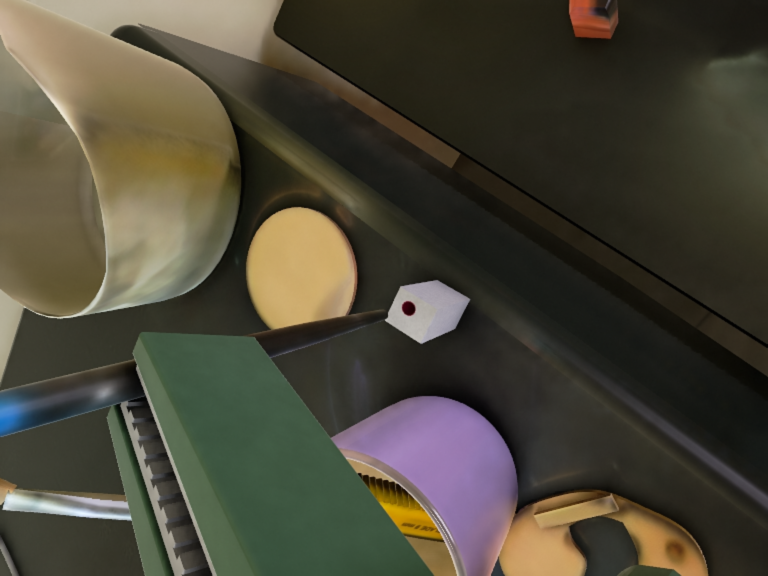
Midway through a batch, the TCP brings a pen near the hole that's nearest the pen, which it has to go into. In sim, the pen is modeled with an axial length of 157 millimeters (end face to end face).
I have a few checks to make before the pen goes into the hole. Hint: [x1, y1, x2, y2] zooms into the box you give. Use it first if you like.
[330, 240, 490, 400]
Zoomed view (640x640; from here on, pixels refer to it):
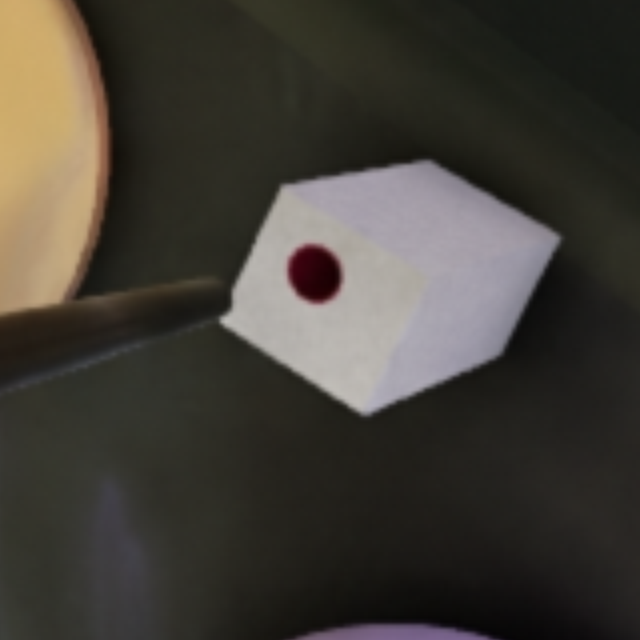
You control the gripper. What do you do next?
Shift the pen 6 mm farther from the camera. Then slide it straight in.
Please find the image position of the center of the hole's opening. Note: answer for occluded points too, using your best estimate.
(314, 273)
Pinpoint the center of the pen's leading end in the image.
(218, 296)
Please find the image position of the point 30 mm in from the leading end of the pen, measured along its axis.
(39, 343)
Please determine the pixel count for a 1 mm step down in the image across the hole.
9.2
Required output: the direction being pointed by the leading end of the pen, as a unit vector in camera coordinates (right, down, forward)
[0.47, -0.07, 0.88]
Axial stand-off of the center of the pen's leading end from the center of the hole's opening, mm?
34 mm
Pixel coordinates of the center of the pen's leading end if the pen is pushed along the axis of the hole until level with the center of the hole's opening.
(366, 257)
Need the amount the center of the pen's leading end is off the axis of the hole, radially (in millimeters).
6 mm
